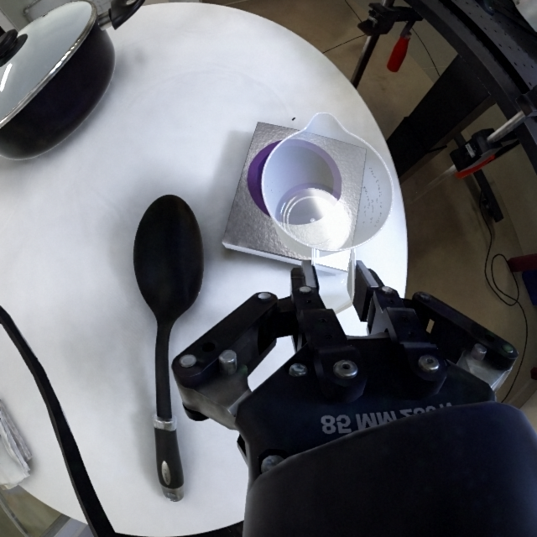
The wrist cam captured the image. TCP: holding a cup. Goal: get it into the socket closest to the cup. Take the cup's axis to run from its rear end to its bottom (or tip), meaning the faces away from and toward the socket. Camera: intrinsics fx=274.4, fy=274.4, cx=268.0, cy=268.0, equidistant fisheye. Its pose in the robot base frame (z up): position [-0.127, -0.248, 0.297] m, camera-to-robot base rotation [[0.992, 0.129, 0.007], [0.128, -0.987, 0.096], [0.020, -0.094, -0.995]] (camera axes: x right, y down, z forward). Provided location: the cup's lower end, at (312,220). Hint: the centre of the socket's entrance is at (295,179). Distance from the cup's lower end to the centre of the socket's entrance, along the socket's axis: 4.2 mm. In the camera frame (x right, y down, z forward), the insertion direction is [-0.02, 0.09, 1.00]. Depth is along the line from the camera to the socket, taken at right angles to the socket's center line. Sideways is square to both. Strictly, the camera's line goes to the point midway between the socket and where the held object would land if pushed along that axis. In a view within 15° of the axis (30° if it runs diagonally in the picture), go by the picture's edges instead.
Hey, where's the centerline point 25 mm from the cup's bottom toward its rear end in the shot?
(316,212)

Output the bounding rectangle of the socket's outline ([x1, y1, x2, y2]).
[255, 145, 333, 216]

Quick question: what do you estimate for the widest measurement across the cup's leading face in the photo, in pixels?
69

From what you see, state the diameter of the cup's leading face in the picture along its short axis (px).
65

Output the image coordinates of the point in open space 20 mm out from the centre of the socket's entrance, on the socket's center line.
(297,170)

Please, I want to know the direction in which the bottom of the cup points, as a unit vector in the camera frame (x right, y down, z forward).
[0.03, 0.10, 0.99]

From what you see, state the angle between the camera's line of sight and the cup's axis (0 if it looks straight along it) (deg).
17

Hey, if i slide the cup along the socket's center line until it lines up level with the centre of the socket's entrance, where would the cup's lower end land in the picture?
(311,222)

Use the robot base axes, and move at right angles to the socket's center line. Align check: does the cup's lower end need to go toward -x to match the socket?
Yes

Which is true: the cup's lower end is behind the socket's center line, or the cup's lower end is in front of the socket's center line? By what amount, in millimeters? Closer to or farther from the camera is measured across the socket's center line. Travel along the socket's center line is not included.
33.0 mm in front

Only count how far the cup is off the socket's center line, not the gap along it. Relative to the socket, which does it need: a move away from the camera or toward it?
away

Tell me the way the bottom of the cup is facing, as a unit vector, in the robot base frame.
[0.05, 0.00, -1.00]

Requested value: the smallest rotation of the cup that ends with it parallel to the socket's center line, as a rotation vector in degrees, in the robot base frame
[0, 3, 0]
